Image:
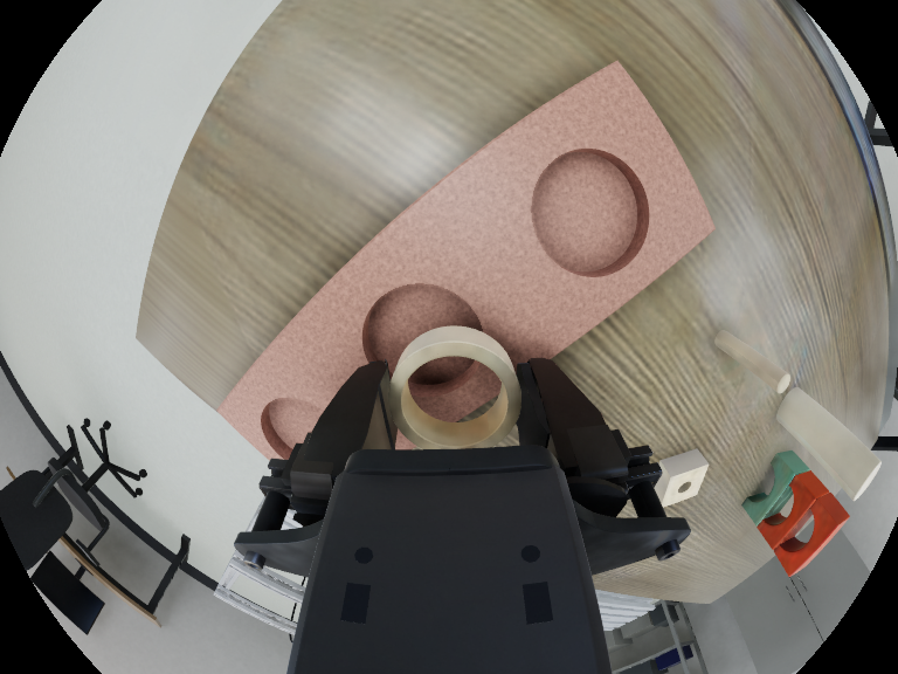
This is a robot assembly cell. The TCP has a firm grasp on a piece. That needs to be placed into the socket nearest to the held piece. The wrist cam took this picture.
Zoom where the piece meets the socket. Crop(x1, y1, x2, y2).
crop(350, 170, 660, 480)
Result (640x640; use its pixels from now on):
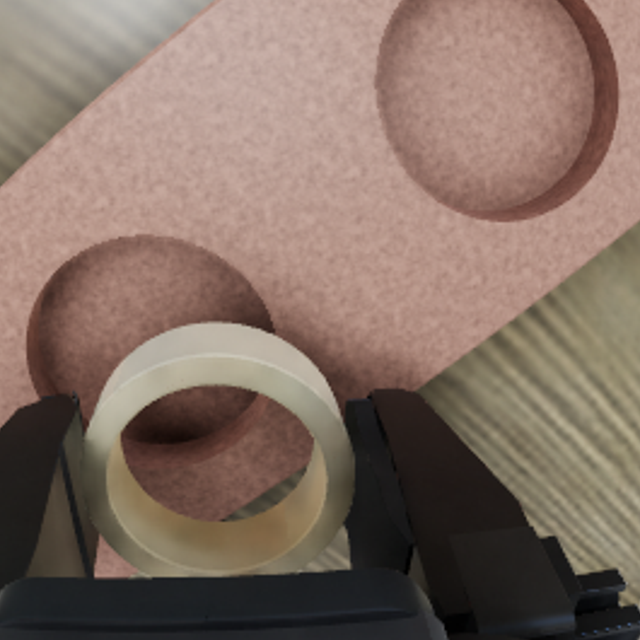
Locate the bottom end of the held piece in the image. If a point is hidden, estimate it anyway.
(218, 439)
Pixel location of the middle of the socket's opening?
(150, 360)
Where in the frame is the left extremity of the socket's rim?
(25, 344)
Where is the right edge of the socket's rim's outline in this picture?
(277, 376)
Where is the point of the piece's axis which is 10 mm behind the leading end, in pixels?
(217, 469)
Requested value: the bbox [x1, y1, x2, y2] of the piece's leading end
[95, 320, 340, 540]
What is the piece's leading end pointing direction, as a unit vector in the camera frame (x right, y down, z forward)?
[0.02, -0.33, 0.94]
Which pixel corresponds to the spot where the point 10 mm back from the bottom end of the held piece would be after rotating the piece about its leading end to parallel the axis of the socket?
(217, 472)
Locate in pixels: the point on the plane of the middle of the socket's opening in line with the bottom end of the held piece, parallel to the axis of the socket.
(218, 406)
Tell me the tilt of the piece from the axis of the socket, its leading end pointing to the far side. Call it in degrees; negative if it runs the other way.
+3
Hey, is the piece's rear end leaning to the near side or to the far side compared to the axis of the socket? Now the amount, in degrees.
3 degrees to the near side
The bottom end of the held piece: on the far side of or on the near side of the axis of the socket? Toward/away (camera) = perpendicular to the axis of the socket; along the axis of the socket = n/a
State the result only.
far side
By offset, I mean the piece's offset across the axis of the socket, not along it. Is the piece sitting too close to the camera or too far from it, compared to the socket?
Too far
